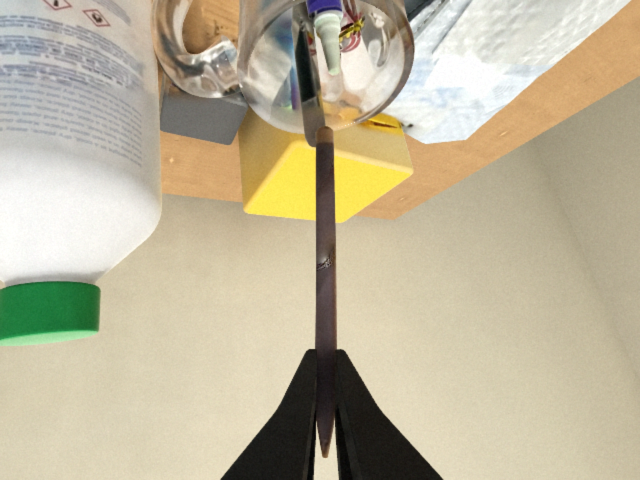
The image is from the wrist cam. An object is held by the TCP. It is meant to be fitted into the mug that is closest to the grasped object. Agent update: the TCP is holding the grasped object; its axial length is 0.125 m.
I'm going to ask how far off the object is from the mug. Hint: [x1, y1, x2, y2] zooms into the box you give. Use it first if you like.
[140, 0, 470, 330]
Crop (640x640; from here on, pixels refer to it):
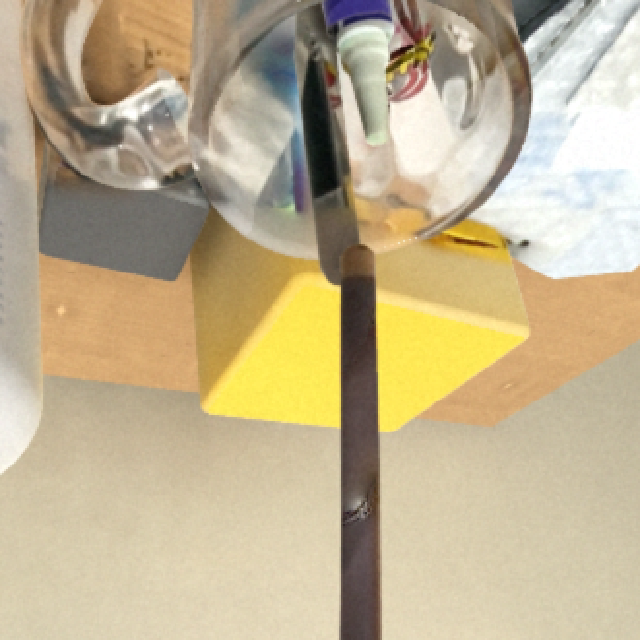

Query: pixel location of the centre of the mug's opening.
(363, 155)

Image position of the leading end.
(358, 252)

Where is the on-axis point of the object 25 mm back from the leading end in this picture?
(358, 347)

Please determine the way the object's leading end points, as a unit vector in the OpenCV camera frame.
[0.00, -0.94, 0.33]

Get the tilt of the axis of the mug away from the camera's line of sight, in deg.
44

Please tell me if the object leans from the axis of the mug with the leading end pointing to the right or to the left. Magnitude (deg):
8 deg right

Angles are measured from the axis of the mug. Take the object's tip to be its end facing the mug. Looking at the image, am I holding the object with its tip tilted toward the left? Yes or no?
No

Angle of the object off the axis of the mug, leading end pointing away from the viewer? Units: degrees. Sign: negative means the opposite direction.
1

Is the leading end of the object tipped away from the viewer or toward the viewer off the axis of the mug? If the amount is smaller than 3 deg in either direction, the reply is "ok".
ok

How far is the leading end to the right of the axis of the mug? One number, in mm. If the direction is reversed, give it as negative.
-5

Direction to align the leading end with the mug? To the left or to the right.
right

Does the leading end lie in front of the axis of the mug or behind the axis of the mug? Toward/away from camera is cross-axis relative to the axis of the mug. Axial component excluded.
behind

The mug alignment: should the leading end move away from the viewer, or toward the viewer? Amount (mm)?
14 mm toward

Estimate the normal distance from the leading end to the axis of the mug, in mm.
15

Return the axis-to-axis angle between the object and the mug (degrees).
8
